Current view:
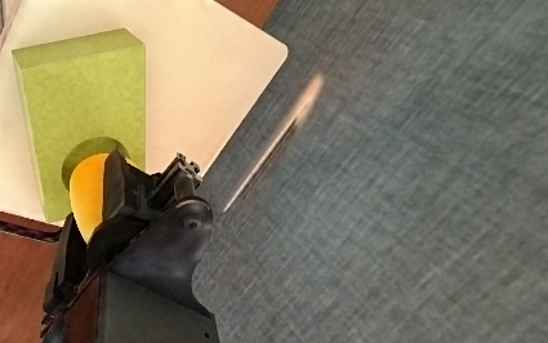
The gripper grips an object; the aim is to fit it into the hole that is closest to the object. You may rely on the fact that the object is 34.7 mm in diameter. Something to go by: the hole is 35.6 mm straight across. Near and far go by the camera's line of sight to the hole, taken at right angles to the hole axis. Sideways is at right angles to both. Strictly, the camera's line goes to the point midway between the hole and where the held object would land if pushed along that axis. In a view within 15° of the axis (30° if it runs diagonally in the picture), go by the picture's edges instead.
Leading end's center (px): [106, 184]
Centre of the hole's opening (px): [96, 169]
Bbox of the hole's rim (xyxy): [61, 136, 130, 198]
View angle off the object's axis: 34°
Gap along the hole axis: 1.5 cm
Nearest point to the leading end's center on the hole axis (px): [105, 185]
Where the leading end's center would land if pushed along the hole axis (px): [97, 168]

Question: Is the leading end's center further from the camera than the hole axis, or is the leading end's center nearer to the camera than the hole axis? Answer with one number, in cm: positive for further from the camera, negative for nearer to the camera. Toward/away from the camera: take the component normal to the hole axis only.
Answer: 0.0

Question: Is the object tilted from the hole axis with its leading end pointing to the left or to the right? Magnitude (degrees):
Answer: 17° right

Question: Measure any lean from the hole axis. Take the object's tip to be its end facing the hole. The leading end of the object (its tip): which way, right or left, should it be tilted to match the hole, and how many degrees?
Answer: Left, 17°
